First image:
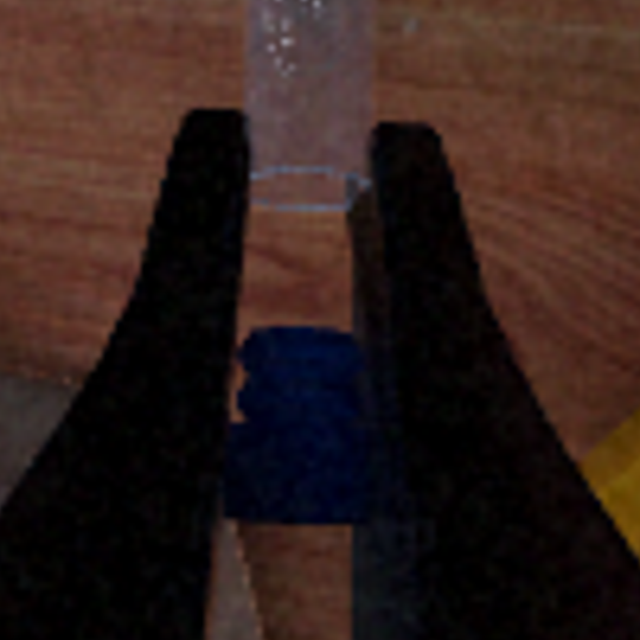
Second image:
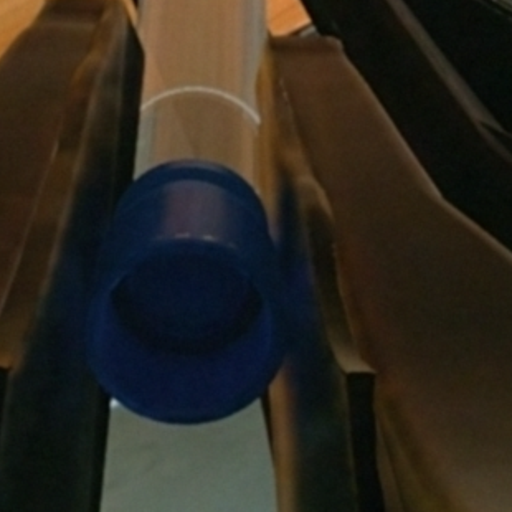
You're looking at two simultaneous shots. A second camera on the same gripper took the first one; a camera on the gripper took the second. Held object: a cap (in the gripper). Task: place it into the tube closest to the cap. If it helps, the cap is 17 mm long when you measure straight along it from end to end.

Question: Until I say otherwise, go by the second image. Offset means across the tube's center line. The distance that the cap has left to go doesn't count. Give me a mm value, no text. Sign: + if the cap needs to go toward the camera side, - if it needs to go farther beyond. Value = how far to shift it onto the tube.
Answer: -1.6
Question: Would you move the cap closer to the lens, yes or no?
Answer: No
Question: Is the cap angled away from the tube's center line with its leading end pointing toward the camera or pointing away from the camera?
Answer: Away
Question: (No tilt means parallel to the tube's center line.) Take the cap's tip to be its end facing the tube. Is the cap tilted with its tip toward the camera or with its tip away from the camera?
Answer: It's tilted 6° with its tip away from the camera.
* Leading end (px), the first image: x=301, y=333
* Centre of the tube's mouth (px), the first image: x=306, y=191
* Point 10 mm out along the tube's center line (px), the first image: x=303, y=299
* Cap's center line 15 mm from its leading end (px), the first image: x=295, y=502
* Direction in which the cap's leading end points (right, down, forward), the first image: [0.02, -0.96, 0.29]
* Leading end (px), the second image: x=191, y=222
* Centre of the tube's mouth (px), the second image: x=194, y=156
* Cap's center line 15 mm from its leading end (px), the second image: x=185, y=321
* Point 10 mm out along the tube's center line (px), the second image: x=191, y=223
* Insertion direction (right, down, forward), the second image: [0.01, -0.35, 0.94]
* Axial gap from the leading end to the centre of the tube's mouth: 12.7 mm
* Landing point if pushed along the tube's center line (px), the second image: x=195, y=138
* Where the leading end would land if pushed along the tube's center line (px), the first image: x=304, y=196
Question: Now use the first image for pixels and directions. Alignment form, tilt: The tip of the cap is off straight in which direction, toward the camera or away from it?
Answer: The tip is off straight by 6° toward the camera.
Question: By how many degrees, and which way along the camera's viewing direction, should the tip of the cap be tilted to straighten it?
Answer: 6° away from the camera
